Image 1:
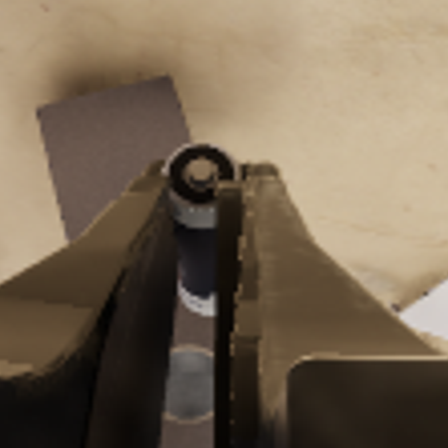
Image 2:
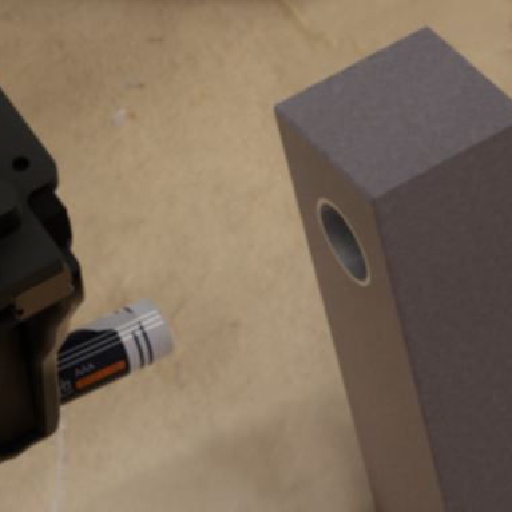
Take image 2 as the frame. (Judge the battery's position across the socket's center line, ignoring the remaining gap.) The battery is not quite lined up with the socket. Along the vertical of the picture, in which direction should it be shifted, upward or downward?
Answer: Downward

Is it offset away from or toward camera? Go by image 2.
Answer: Away

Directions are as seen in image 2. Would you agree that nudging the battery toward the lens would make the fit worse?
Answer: No

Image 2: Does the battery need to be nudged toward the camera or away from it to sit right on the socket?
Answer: Toward it

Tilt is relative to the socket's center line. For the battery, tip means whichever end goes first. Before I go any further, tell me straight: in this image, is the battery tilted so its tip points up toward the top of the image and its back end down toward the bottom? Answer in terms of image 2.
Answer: No

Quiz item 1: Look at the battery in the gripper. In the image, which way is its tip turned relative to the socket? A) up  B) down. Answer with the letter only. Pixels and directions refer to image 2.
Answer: B

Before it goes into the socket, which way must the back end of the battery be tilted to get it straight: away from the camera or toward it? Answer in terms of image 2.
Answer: The back end must be tilted 4° away from the camera.

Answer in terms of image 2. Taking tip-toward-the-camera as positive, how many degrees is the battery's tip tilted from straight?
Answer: -4 degrees

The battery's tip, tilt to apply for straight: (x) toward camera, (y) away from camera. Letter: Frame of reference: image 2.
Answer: x
